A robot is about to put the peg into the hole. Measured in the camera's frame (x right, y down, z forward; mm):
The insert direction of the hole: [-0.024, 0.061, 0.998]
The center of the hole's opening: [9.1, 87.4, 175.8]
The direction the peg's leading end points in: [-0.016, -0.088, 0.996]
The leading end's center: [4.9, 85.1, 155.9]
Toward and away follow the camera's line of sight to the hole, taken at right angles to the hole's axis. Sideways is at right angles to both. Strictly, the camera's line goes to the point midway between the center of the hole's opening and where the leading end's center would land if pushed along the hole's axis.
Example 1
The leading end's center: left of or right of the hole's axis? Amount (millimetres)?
Left, 4.4 mm
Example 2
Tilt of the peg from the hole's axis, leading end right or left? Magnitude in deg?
Right, 2°
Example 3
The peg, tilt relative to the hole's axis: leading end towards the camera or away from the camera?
Towards
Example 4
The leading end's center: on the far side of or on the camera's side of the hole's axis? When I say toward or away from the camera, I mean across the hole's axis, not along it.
Camera's side
